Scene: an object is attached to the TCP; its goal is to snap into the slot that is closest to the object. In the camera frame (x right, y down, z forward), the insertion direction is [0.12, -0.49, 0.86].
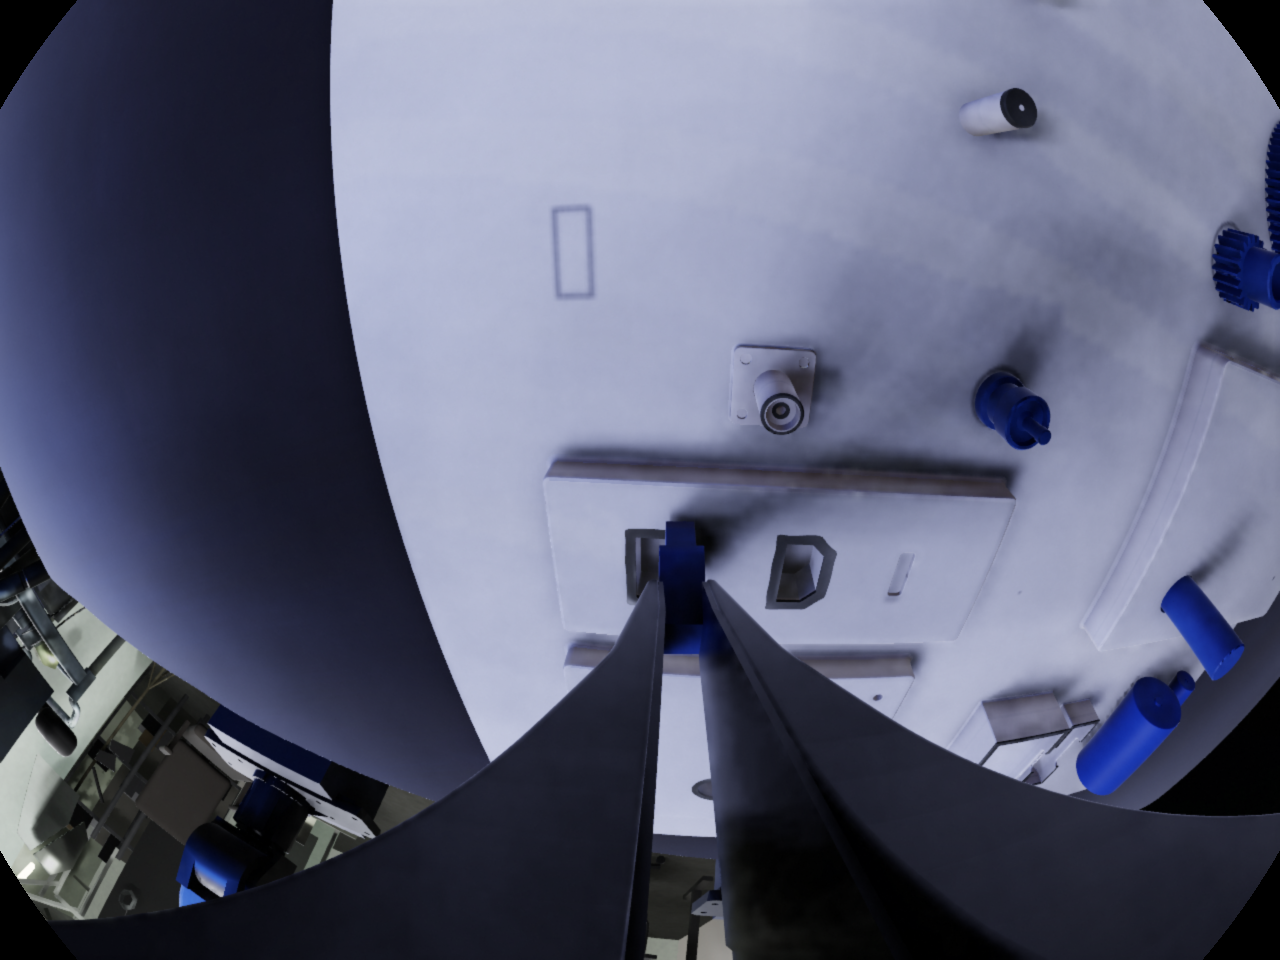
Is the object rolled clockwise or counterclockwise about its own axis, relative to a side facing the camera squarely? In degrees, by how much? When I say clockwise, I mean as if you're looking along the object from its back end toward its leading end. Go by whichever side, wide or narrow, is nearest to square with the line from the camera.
4° clockwise

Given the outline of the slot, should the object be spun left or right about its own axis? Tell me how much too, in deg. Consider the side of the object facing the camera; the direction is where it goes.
0°

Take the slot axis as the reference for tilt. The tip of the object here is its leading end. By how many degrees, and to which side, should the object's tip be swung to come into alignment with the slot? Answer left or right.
5 degrees, right

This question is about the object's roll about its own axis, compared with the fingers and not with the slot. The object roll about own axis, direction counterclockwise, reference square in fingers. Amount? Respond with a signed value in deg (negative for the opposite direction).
0

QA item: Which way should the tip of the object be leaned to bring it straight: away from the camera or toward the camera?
The tip should be leaned 4° away from the camera.

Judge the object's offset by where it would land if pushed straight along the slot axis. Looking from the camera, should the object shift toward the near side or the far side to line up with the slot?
Far side

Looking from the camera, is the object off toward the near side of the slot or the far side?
Near side
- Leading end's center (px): (678, 551)
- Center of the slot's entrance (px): (650, 570)
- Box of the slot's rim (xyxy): [634, 537, 666, 599]
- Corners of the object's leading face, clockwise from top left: (665, 521), (694, 521), (690, 579), (664, 579)
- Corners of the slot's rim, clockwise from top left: (634, 537), (666, 539), (664, 599), (635, 597)
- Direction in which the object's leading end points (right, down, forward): [0.03, -0.56, 0.83]
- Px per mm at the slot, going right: 4.1
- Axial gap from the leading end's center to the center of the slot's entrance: 1 mm
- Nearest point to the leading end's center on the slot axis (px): (650, 573)
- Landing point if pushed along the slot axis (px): (678, 548)
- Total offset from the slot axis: 10 mm
